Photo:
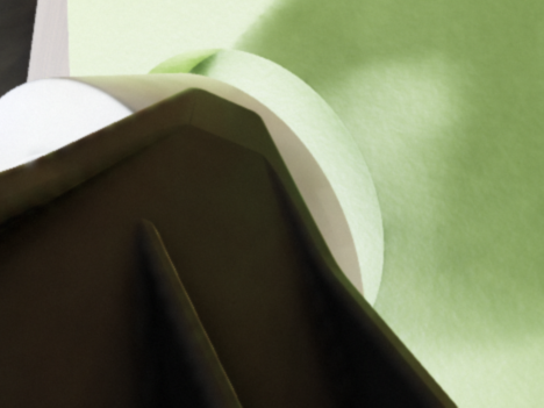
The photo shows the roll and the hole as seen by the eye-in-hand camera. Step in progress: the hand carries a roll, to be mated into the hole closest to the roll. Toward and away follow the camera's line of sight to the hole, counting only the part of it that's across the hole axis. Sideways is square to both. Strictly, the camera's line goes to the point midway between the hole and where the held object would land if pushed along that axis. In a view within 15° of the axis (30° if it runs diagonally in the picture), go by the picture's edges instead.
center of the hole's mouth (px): [221, 210]
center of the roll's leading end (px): [183, 262]
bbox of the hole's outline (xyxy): [106, 48, 383, 376]
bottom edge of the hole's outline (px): [294, 375]
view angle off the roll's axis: 44°
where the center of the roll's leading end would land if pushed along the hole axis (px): [256, 229]
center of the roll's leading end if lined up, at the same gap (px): [147, 238]

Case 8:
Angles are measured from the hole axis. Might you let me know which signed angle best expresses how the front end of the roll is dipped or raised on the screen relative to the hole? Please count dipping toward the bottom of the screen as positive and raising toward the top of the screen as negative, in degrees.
+4°

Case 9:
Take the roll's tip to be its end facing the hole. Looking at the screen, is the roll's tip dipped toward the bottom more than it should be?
Yes

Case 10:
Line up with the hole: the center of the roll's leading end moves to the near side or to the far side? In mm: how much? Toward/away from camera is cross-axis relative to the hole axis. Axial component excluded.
far side, 6.1 mm

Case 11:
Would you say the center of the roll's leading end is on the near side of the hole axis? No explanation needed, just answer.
yes
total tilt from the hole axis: 4°
